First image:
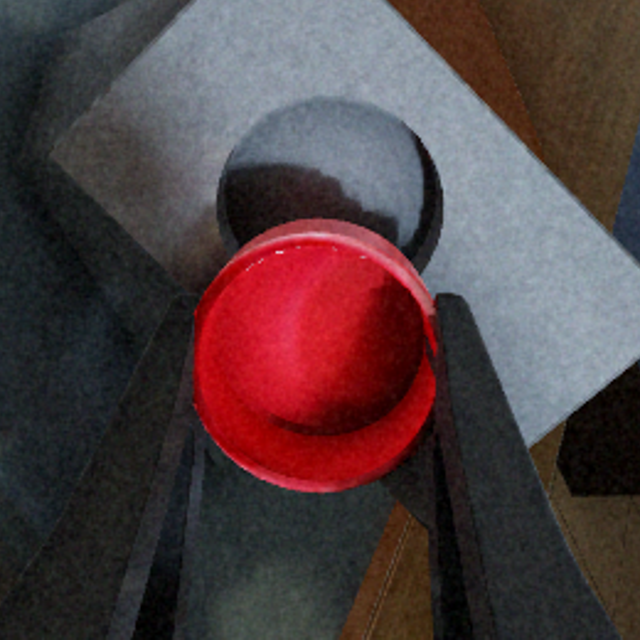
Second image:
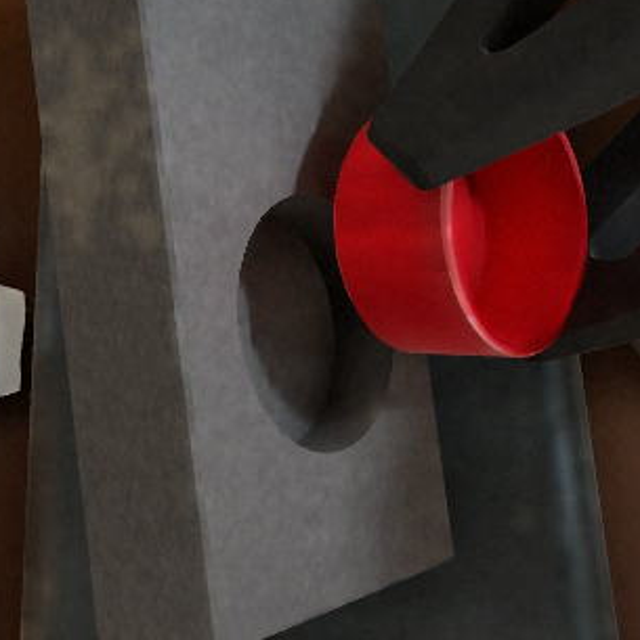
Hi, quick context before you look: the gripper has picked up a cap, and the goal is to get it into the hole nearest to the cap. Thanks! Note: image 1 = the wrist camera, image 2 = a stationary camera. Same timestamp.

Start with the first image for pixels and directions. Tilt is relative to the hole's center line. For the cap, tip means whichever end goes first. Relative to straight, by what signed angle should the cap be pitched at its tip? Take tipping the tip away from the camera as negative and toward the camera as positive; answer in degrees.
+6°
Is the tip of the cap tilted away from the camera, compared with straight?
Yes
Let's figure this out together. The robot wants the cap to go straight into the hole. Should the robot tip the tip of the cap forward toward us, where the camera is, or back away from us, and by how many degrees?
Forward toward us, 6 degrees.
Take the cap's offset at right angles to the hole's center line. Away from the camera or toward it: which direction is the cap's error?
Away from the camera.
